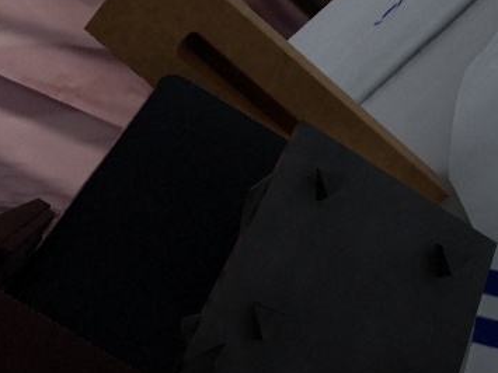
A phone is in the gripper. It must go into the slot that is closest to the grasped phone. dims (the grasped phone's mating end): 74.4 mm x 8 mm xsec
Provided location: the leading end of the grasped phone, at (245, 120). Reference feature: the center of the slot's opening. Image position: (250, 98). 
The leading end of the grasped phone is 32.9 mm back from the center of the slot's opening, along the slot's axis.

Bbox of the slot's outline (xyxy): [179, 31, 319, 162]
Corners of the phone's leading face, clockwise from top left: (178, 70), (320, 157), (311, 168), (171, 83)
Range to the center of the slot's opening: 26.9 cm
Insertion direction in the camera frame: [0.11, -0.30, 0.95]
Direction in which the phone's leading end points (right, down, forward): [0.26, -0.52, 0.82]
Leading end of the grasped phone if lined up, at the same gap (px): (245, 120)
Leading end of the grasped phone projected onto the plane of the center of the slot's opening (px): (250, 98)
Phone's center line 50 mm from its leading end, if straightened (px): (235, 167)
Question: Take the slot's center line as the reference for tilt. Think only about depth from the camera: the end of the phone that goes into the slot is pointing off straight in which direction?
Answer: Toward the camera
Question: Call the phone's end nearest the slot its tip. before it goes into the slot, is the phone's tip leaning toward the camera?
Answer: yes
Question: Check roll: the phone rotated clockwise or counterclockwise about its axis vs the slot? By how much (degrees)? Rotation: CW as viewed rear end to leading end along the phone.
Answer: Counterclockwise, 10°
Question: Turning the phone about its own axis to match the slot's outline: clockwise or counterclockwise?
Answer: Clockwise
